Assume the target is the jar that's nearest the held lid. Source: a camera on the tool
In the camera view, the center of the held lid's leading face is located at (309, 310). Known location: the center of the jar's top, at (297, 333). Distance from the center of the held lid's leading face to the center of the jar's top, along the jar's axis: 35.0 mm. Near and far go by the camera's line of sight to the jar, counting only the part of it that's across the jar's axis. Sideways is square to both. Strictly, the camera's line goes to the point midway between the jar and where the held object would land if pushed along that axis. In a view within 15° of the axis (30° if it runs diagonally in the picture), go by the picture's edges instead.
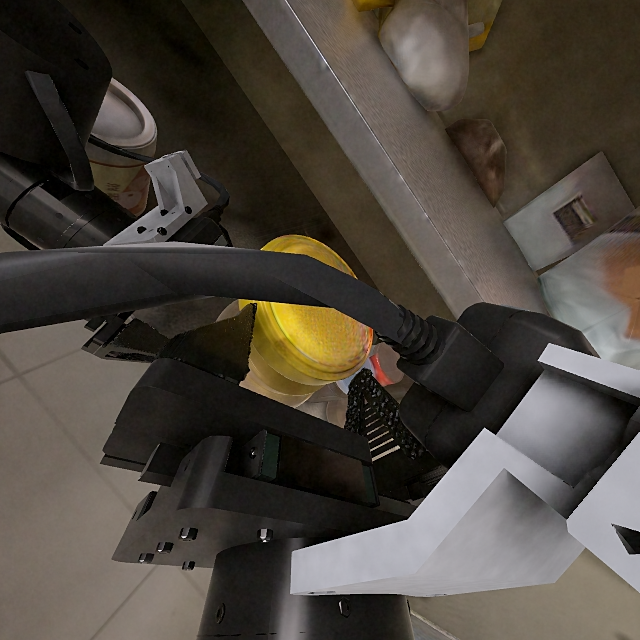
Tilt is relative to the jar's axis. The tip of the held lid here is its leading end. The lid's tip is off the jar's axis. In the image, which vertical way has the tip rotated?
Up
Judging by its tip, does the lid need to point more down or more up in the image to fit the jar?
down
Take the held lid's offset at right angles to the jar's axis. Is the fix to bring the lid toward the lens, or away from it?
Away from the lens, 3.9 mm.
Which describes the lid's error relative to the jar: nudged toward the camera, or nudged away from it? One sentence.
It's nudged toward the camera.
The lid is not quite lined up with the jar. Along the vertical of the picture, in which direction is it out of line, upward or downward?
Upward
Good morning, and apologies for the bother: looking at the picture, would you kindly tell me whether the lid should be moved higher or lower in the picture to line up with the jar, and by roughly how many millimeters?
Lower, by 10.6 mm
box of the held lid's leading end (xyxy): [238, 246, 358, 385]
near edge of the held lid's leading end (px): (252, 346)
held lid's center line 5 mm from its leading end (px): (313, 308)
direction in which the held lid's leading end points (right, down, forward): [-0.63, 0.32, 0.70]
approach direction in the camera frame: [-0.60, 0.36, 0.72]
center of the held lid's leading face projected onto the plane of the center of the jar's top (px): (288, 325)
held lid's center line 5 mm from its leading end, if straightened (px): (313, 308)
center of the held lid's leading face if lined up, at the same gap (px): (319, 319)
